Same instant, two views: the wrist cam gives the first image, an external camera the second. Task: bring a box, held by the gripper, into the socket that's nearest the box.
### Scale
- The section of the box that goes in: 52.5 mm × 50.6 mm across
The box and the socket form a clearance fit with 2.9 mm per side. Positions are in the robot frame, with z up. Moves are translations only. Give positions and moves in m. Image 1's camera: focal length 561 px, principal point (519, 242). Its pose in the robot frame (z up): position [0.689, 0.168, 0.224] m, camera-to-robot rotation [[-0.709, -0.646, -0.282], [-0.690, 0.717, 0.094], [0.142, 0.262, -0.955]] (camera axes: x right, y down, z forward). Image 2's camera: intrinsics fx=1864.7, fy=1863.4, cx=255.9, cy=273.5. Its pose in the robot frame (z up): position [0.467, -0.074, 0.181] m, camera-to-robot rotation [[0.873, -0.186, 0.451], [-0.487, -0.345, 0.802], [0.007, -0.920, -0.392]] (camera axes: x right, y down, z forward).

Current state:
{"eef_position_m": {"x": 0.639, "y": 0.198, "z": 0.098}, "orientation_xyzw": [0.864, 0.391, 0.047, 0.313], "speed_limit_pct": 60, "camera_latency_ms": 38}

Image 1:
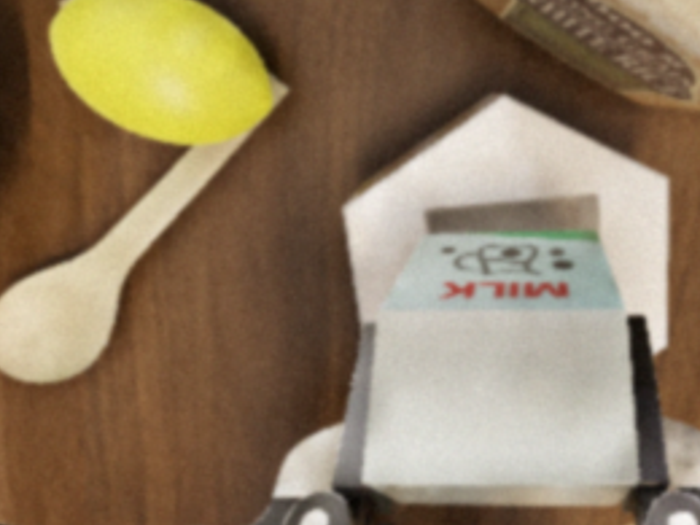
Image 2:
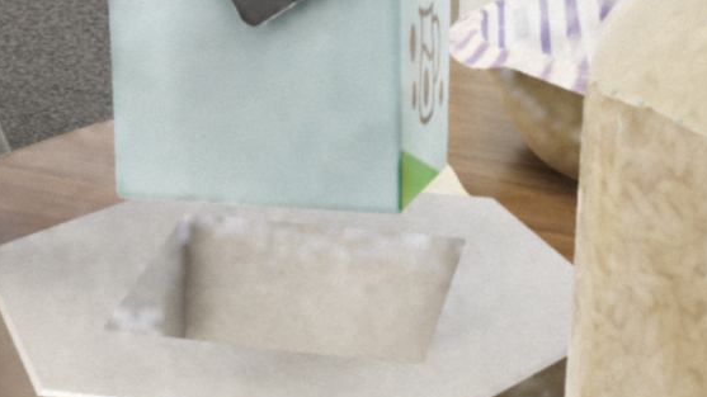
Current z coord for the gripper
0.098
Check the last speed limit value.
60%
